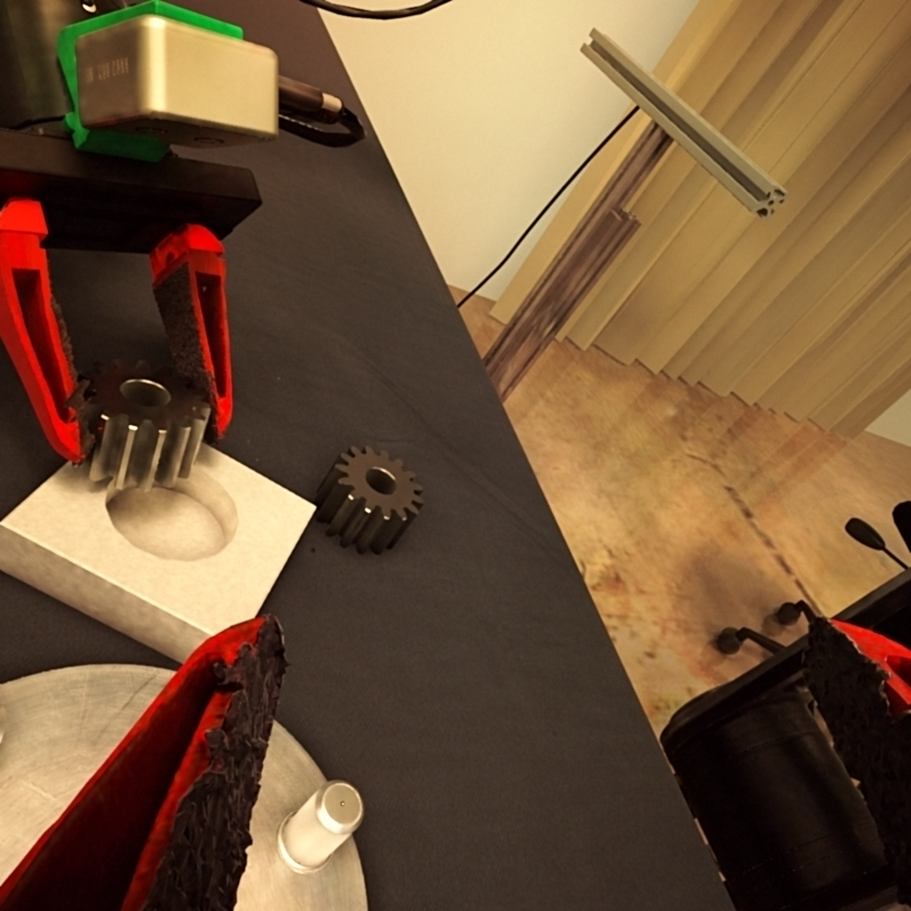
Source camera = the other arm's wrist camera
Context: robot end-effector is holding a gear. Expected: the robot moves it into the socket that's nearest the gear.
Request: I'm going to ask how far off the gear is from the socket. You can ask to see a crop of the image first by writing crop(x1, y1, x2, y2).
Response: crop(0, 240, 430, 670)
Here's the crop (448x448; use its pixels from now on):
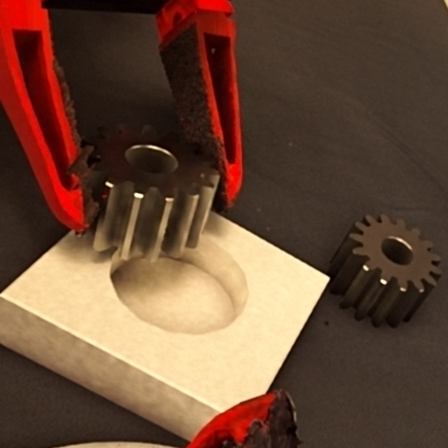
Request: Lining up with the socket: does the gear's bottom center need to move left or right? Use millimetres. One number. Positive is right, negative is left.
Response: 20.2
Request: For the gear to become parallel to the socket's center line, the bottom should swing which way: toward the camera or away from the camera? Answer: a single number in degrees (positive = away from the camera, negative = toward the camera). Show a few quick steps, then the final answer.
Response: Bottom at [136, 221]
20 mm back along its center line: [148, 172]
If it were straight, that would be at [153, 179]
The difference has a component of 5.4 px away from the camera
At about 2.07 px/mm, that's 5.4 / 2.07 = 2.6 mm
Its top leans asin(2.6 / 20) = 7° that way, so its bottom points toward the camera
Answer: 7
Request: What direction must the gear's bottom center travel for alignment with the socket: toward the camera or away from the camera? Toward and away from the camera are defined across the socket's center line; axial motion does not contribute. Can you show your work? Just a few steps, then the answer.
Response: Bottom at [136, 221], socket at [182, 279]
Gap along the axis ≈ 5.7 mm
Pushed straight in, it lands at [132, 233]
Its miss has a component of 27.5 px away from the camera
Scale that way ≈ 2.18 px/mm
Offset = 27.5 / 2.18 = 12.6 mm
Answer: toward
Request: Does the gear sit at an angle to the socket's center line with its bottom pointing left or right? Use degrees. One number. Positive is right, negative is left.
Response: 6
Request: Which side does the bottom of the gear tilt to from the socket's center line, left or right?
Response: right
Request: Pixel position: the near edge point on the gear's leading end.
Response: [117, 259]
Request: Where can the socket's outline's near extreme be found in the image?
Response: [163, 330]
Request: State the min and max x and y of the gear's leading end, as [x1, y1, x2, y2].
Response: [65, 184, 202, 262]
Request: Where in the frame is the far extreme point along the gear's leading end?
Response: [153, 189]
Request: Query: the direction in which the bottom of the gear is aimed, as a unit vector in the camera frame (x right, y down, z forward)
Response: [-0.40, 0.78, 0.48]
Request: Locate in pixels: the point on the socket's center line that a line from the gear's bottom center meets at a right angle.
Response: [187, 268]
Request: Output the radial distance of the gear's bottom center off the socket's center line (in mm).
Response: 23.8
